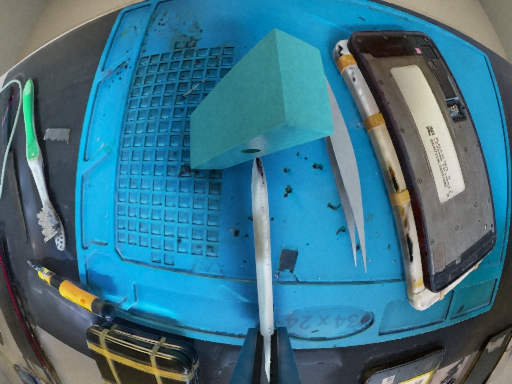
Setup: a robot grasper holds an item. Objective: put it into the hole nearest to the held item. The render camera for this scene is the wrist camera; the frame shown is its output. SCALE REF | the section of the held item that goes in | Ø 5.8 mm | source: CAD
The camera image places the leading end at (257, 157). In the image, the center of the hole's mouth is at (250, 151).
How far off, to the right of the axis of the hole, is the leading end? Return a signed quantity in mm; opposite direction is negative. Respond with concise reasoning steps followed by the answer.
Leading end at (257, 157), hole at (250, 151)
Gap along the axis ≈ 0.7 mm
Pushed straight in, it lands at (257, 155)
Its miss has a component of 6.4 px to the right
Scale that way ≈ 2.88 px/mm
Offset = 6.4 / 2.88 = 2.2 mm
=> +2.2

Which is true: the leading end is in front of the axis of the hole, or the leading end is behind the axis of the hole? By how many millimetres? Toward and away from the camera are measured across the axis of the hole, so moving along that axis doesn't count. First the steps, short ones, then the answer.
Leading end at (257, 157), hole at (250, 151)
Gap along the axis ≈ 0.7 mm
Pushed straight in, it lands at (257, 155)
Its miss has a component of 4.9 px away from the viewer
Scale that way ≈ 0.56 px/mm
Offset = 4.9 / 0.56 = 8.8 mm
=> Behind, 8.8 mm

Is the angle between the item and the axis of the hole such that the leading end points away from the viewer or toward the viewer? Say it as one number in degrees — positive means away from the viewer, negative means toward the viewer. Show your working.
If it were straight, the item would be seen about 80° from end-on
It's seen about 87° from end-on
Its back end leans 87 - 80 = 7° away from the viewer, so its leading end points toward the viewer
=> -7

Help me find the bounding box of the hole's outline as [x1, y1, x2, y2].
[240, 148, 260, 153]

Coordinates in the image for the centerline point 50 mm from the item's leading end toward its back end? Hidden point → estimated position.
(264, 282)

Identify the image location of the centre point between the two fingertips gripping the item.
(268, 347)

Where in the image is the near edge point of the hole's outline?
(250, 148)

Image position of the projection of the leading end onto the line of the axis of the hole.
(250, 153)
